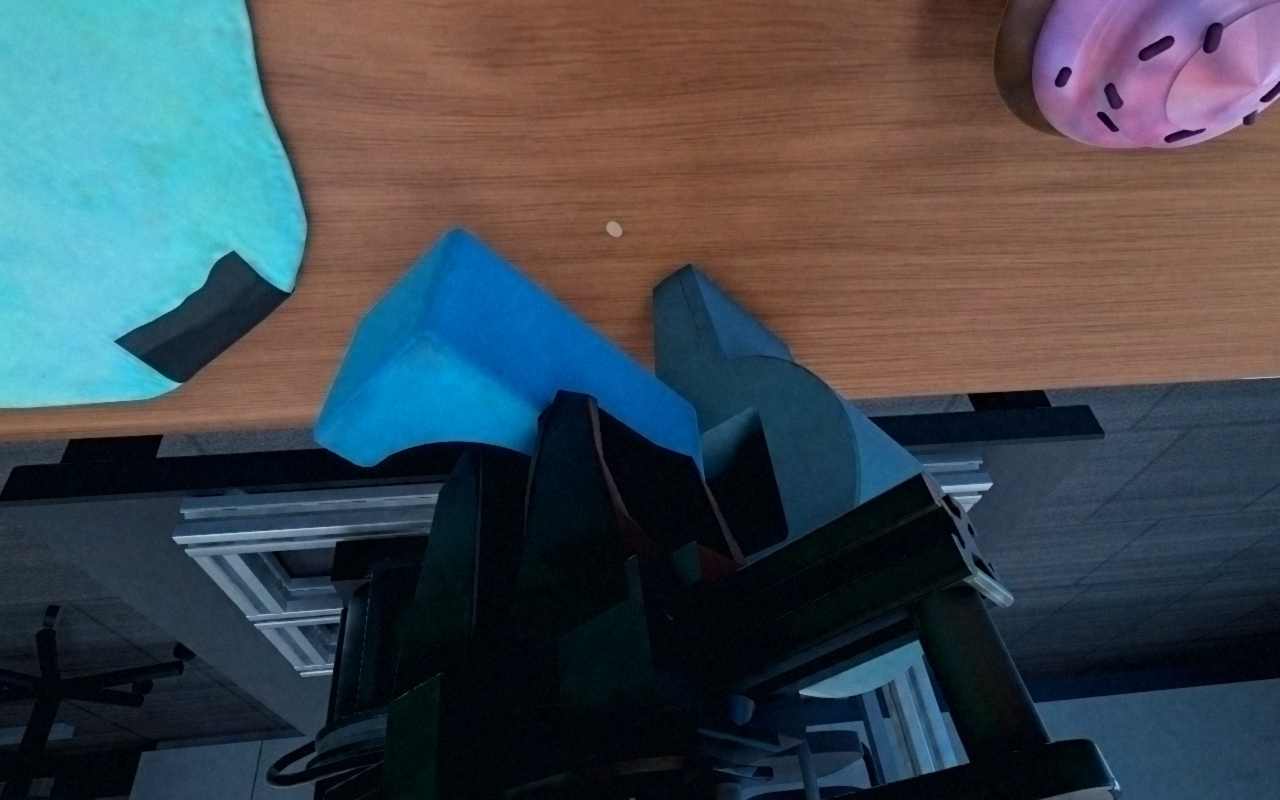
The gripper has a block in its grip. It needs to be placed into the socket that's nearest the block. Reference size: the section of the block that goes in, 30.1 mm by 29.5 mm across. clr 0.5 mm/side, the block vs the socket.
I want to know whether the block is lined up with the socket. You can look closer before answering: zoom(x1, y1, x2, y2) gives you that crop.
zoom(260, 40, 850, 630)
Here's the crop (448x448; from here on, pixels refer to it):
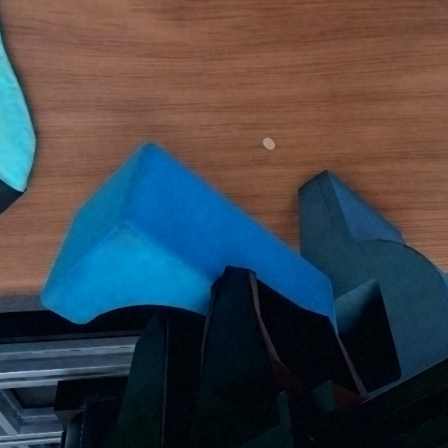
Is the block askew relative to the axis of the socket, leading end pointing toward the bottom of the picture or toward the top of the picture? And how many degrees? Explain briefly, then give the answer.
Leading end at (295, 348)
50 mm back along its center line: (134, 236)
If it were straight, that would be at (130, 270)
The difference has a component of 32.5 px toward the top of the picture
At about 4.98 px/mm, that's 32.5 / 4.98 = 6.5 mm
Its rear end leans asin(6.5 / 50) = 7° that way, so its leading end points toward the bottom of the picture
Answer: Down, 7°
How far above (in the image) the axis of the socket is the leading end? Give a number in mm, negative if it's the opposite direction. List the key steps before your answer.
Leading end at (295, 348), socket at (342, 347)
Gap along the axis ≈ 15.8 mm
Pushed straight in, it lands at (332, 366)
Its miss has a component of 22.0 px toward the bottom of the picture
Scale that way ≈ 3.68 px/mm
Offset = 22.0 / 3.68 = 6.0 mm
Answer: -6.0
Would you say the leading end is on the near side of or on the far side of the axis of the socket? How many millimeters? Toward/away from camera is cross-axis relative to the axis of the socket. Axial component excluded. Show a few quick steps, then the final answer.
Leading end at (295, 348), socket at (342, 347)
Gap along the axis ≈ 15.8 mm
Pushed straight in, it lands at (332, 366)
Its miss has a component of 0.4 px to the far side
Scale that way ≈ 2.79 px/mm
Offset = 0.4 / 2.79 = 0.1 mm
Answer: Far side, 0.1 mm
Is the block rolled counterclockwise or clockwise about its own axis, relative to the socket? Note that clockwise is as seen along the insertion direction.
Counterclockwise
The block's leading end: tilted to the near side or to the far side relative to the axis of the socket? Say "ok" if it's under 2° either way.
Near side
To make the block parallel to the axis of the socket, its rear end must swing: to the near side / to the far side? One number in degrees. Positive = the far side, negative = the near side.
-9
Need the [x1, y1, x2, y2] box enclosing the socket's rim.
[294, 276, 402, 419]
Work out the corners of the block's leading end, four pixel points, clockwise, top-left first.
(255, 332), (333, 279), (346, 370), (253, 423)
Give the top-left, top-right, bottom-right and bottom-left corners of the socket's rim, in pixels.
(294, 322), (377, 276), (402, 378), (307, 419)
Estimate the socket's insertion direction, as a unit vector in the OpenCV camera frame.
[0.65, 0.39, 0.65]
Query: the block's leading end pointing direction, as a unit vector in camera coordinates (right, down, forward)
[0.67, 0.54, 0.51]
